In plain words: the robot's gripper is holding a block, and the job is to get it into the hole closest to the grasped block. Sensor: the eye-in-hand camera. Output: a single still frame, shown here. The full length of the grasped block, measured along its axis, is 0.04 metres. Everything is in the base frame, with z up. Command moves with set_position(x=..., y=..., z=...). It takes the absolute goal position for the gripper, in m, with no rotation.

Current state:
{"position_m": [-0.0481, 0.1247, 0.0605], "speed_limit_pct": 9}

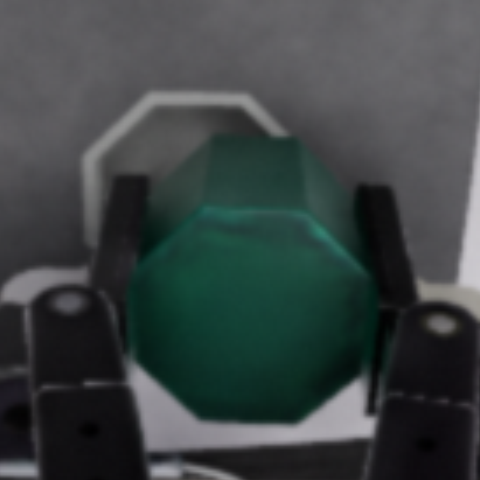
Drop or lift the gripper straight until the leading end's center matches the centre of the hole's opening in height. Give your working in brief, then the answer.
Now at [-0.0481, 0.1247, 0.0605]
Move by [0.0000, 0.0000, -0.0072]
x: -0.0481 + 0.0000 = -0.0481
y: 0.1247 + 0.0000 = 0.1247
z: 0.0605 - 0.0072 = 0.0533
Final answer: set_position(x=-0.0481, y=0.1247, z=0.0533)
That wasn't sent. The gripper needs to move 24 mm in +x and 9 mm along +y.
set_position(x=-0.0241, y=0.1337, z=0.0605)
